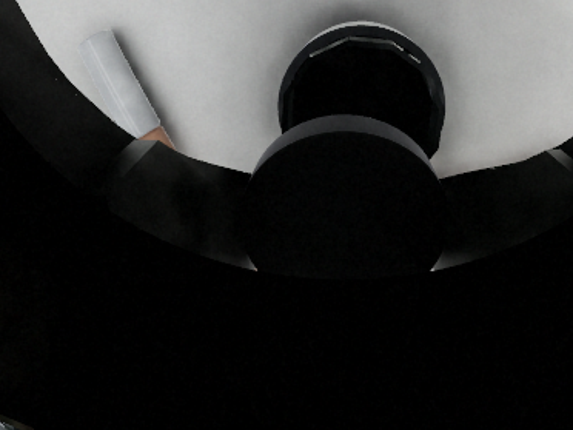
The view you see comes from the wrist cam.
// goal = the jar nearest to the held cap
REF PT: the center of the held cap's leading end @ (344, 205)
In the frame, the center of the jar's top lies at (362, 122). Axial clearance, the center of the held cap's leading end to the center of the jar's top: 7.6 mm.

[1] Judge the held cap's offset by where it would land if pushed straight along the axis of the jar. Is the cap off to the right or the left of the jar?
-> It's off to the left.
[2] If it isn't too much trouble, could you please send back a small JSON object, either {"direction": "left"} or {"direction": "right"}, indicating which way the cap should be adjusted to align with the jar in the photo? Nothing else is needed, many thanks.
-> {"direction": "right"}
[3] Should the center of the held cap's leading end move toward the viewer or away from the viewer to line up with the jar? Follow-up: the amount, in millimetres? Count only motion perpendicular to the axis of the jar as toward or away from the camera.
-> 19.1 mm toward
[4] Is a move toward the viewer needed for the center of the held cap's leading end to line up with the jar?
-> Yes
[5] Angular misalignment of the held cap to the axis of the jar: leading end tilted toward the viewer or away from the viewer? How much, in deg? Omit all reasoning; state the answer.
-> 1 degree toward
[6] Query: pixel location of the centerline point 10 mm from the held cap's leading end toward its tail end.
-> (344, 226)
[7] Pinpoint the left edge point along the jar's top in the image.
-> (280, 122)
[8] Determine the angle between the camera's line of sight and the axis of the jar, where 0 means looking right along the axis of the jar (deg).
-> 17
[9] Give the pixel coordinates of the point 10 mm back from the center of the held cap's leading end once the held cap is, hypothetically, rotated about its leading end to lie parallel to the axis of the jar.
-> (343, 225)
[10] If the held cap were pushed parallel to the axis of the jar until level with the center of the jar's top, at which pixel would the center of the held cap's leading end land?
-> (344, 191)
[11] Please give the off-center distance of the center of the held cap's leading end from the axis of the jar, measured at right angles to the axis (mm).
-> 19.6
